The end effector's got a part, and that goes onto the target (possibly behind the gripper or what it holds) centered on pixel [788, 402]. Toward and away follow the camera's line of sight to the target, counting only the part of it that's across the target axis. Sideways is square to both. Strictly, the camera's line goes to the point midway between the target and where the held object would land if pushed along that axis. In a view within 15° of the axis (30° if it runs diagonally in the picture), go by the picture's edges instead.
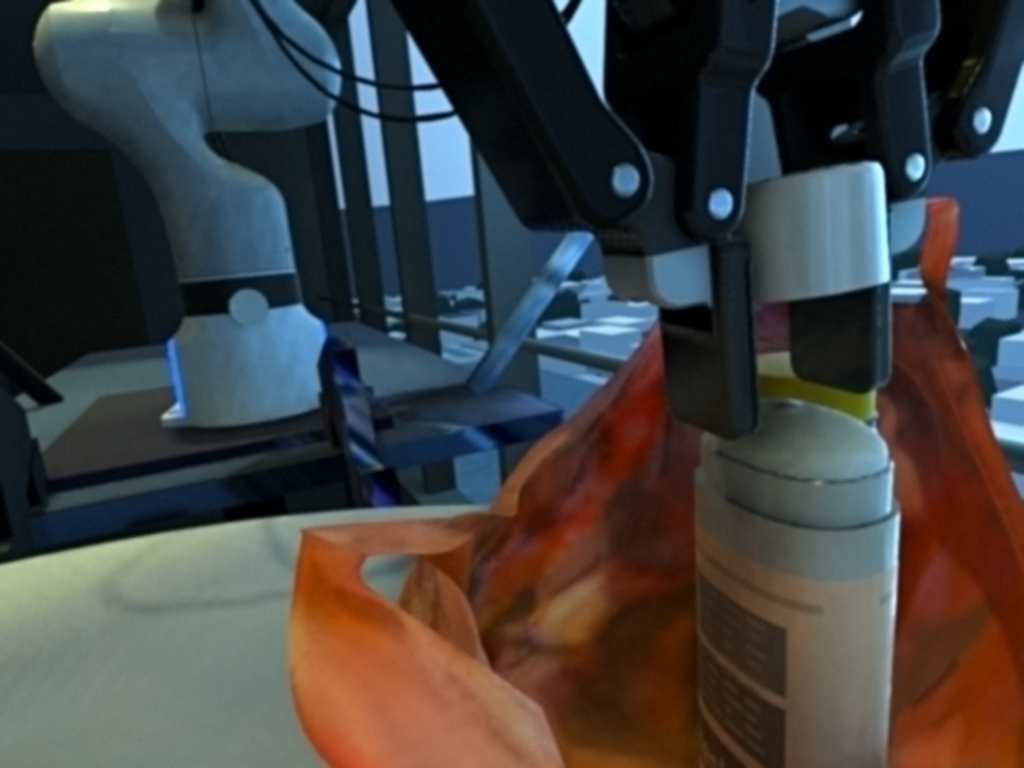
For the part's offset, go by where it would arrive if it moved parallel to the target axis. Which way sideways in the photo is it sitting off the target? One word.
left

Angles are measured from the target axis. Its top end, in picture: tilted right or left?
left
